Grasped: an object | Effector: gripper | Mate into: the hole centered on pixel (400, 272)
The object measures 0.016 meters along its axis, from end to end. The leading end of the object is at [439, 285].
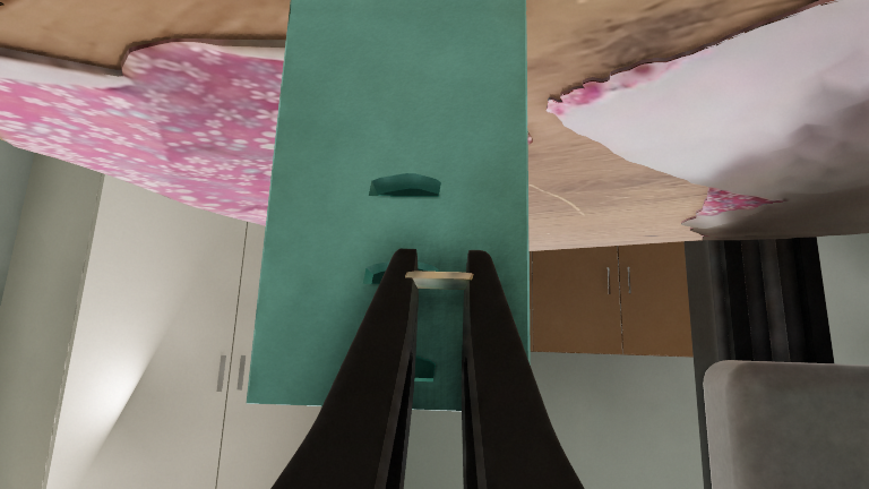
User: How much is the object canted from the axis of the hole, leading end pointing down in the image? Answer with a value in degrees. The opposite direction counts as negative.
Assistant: -1

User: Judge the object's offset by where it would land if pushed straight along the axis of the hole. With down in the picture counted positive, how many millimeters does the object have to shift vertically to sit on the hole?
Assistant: -4 mm

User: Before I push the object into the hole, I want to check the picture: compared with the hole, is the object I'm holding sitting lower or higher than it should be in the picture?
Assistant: lower

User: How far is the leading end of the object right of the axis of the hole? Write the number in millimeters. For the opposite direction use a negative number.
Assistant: 8

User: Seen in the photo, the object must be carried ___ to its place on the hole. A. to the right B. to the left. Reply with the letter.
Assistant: B

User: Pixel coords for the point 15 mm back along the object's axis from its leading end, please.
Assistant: [439, 275]

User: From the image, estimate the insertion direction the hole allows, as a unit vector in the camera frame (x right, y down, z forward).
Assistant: [0.02, 0.21, 0.98]

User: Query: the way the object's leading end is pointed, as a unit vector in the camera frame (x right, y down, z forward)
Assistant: [0.02, 0.19, 0.98]

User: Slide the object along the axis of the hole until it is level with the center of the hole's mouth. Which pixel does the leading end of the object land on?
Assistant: [440, 292]

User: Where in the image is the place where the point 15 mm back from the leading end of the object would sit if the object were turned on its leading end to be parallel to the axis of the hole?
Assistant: [438, 272]
